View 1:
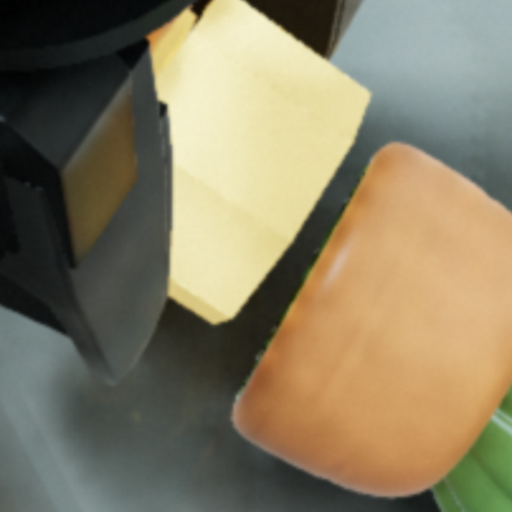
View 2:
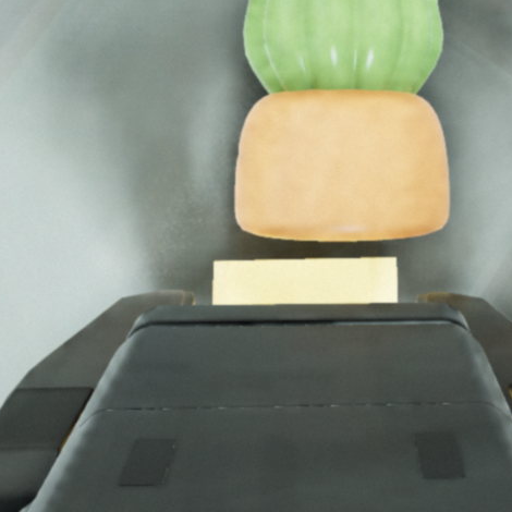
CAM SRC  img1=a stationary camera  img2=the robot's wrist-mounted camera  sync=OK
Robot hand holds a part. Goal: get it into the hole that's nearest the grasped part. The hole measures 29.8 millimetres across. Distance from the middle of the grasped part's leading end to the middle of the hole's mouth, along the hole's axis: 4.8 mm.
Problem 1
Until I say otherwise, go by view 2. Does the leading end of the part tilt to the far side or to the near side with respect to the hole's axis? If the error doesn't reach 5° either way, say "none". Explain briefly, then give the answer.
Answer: Leading end at [304, 258]
10 mm back along its center line: [305, 320]
If it were straight, that would be at [304, 319]
The difference has a component of 2.0 px to the near side
At about 1.38 px/mm, that's 2.0 / 1.38 = 1.4 mm
Its back end leans asin(1.4 / 10) = 8° that way, so its leading end points to the far side
So: far side
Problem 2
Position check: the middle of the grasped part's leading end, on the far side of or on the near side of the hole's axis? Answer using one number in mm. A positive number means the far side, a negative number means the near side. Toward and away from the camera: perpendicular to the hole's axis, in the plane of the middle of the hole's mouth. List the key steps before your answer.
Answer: View 2: leading end at [304, 258], hole at [342, 229]
View 1: leading end at [291, 213], hole at [304, 280]
Let g be the gap along the axis, d the offset away from view 2's camera, and s the offset to the right in view 2
s ≈ -6.4 mm
In view 2 it looks 4.9 mm out along the axis: 0.99 g - 0.11 d = 4.9
In view 1 it looks -5.7 mm across the axis (down is positive): 0.49 d + 0.87 s = -5.7
Solving: g = 4.9 mm, d = -0.3 mm
So: -0.3
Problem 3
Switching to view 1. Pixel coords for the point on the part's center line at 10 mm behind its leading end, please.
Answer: [214, 161]
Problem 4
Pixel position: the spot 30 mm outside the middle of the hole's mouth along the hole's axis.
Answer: [58, 139]
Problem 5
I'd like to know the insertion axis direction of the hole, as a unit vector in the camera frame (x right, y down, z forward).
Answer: [0.87, 0.49, 0.10]
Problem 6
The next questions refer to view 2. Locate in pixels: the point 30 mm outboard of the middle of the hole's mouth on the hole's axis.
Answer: [343, 410]
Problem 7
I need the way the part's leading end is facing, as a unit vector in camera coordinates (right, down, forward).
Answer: [-0.03, -0.98, 0.22]
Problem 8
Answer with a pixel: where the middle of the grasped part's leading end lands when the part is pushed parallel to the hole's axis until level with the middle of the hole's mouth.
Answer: [304, 229]
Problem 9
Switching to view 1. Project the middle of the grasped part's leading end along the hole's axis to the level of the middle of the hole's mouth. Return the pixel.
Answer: [329, 235]
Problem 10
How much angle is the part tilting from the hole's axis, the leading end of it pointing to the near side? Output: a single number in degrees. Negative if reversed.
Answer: -8
